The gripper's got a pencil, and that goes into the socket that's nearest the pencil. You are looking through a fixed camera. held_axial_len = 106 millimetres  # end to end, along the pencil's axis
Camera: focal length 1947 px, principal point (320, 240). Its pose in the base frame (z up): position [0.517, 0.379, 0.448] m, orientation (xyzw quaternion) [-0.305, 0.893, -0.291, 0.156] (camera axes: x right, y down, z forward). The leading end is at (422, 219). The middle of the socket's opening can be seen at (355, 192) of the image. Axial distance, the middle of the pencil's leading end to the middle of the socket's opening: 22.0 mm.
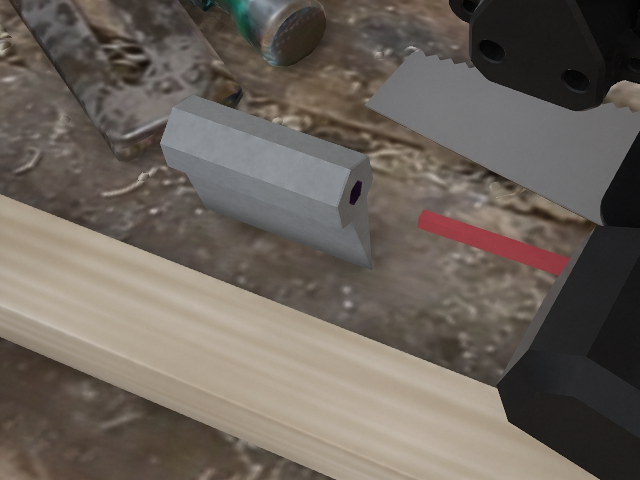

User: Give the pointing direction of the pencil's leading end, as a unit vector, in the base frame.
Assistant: [0.98, 0.20, -0.01]
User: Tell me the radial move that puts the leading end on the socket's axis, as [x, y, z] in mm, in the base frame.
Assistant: [0.5, -2.8, -2.9]
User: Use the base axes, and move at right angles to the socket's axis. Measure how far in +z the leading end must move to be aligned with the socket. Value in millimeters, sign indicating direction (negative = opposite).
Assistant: -2.9
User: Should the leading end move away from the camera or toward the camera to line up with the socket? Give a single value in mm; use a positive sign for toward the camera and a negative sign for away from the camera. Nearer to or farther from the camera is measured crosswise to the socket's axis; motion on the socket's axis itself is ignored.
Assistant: -4.0
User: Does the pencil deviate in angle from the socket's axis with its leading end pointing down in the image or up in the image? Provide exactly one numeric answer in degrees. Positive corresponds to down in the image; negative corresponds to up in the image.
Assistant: 1
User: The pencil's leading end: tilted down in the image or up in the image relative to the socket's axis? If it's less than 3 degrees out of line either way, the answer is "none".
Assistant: none
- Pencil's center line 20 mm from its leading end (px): (490, 242)
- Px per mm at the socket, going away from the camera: 1.3
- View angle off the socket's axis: 69 degrees
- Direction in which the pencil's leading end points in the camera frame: [-0.88, -0.31, 0.37]
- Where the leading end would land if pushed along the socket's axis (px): (349, 193)
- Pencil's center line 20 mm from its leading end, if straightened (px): (489, 243)
